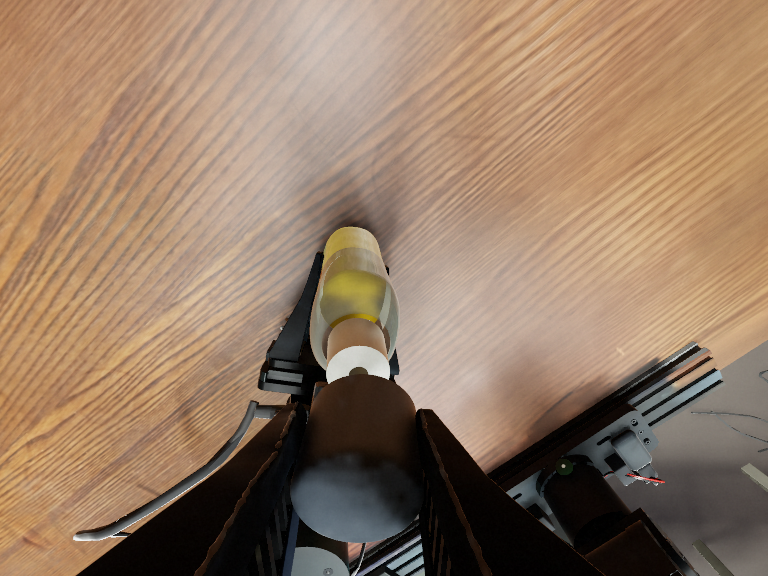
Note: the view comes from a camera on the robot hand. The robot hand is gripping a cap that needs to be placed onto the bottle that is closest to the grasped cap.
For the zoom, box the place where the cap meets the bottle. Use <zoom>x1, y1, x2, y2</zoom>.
<zoom>230, 290, 510, 570</zoom>
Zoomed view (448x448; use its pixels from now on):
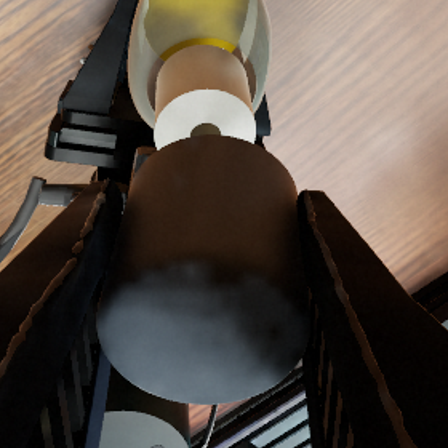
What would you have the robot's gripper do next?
Tilt the cap's tail end 6 degrees right, pivoting on its leading end. Move the cap 9.1 mm away from the camera. Then slide it straight on.
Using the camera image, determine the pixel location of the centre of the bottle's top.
[205, 136]
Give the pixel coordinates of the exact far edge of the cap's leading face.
[218, 270]
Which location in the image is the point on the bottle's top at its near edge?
[202, 91]
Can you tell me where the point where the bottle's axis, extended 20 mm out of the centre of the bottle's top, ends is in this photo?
[209, 190]
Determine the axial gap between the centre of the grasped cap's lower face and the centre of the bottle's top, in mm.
35.1 mm
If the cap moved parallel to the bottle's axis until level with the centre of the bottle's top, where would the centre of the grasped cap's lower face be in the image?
[206, 105]
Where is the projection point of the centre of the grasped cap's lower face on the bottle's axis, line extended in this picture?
[212, 243]
